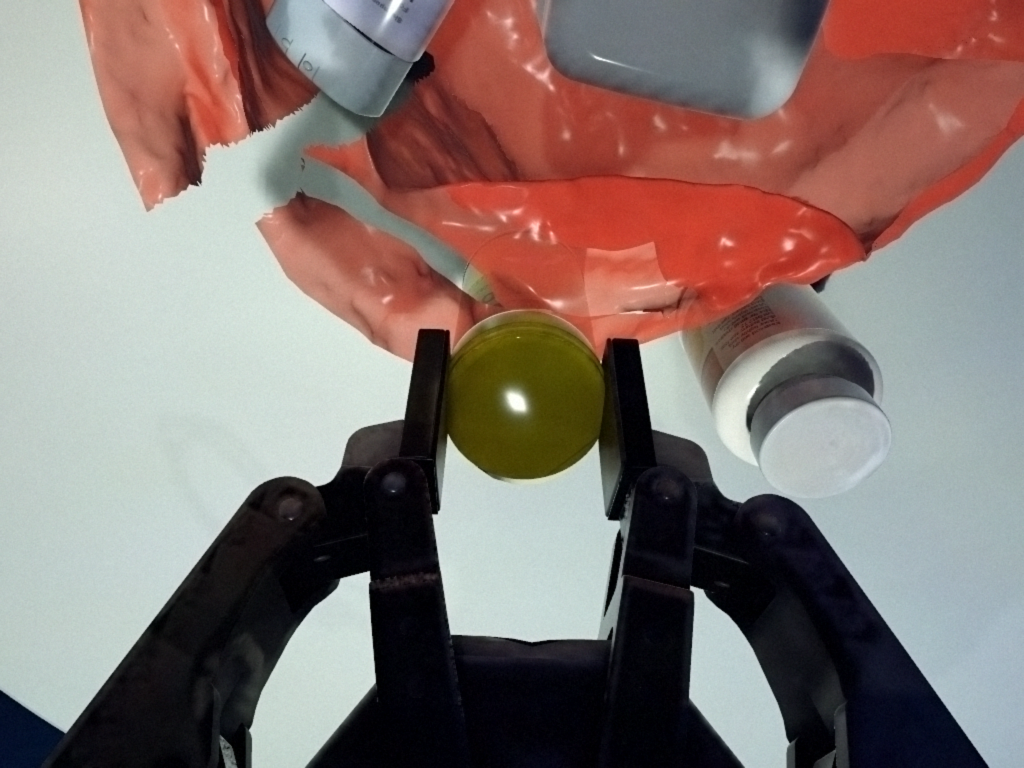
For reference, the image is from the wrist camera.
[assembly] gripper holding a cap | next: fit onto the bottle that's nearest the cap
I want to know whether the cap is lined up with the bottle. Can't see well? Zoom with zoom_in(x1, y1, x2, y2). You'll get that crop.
zoom_in(310, 80, 740, 510)
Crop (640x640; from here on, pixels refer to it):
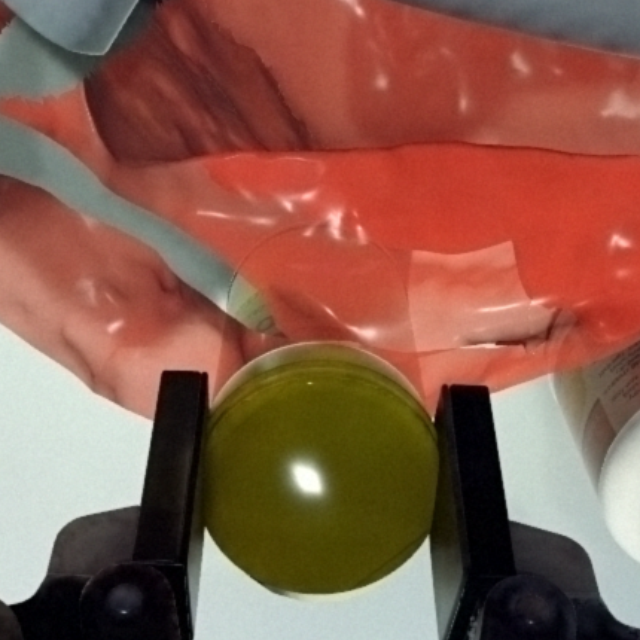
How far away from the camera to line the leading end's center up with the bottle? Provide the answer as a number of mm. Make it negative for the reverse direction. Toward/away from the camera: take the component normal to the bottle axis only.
24.0
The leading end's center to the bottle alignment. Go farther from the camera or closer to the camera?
farther
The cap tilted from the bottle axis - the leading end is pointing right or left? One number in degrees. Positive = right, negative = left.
-1
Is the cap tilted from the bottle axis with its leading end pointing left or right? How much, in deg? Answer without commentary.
left, 1°
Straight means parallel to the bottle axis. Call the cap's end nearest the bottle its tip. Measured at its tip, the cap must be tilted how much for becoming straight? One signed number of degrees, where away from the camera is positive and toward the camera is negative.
-8°
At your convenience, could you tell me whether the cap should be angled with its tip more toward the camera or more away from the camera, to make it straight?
Toward
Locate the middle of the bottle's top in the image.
(320, 531)
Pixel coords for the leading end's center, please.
(317, 452)
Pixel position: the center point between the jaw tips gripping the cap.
(320, 415)
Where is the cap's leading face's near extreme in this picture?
(315, 341)
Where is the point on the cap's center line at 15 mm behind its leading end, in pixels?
(320, 492)
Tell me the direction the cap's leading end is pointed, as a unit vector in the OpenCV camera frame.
[-0.01, -0.42, 0.91]
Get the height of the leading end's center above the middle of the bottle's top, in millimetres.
9.4 mm
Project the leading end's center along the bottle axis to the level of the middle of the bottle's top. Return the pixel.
(317, 424)
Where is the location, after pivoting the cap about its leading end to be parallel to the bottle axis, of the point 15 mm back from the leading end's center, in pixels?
(318, 503)
